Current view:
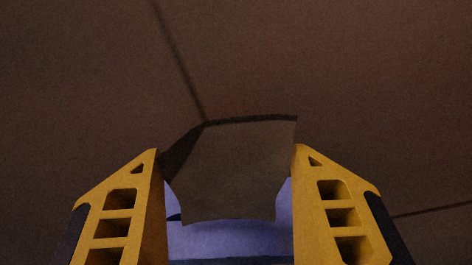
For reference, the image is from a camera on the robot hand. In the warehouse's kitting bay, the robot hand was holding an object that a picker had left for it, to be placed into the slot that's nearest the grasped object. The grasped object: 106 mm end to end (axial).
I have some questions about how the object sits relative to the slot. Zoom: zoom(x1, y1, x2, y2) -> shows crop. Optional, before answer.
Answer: zoom(120, 45, 340, 265)
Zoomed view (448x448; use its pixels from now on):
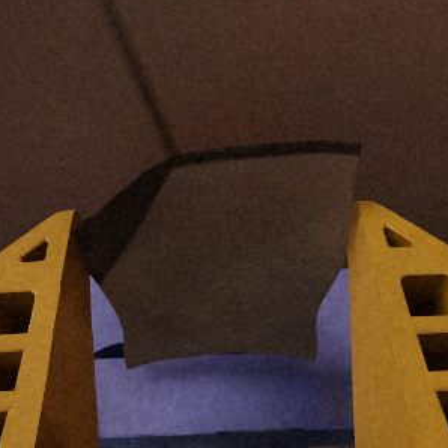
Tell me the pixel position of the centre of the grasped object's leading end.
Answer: [221, 358]
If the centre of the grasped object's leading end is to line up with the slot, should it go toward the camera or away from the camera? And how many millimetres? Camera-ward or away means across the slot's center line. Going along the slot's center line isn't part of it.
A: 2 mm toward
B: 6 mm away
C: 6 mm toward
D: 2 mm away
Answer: B
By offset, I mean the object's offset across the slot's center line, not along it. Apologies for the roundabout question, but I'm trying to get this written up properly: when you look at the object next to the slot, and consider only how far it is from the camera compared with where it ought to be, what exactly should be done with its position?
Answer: Move it farther from the camera
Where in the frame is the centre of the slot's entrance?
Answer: [188, 345]
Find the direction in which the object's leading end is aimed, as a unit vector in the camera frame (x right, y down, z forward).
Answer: [-0.03, 0.57, 0.82]
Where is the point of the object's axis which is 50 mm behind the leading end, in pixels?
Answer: [223, 287]
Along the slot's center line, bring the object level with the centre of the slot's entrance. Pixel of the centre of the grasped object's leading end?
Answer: [220, 365]
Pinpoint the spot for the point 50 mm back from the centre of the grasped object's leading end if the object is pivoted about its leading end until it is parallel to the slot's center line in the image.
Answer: [225, 286]
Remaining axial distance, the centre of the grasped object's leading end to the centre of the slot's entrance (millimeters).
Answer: 5 mm
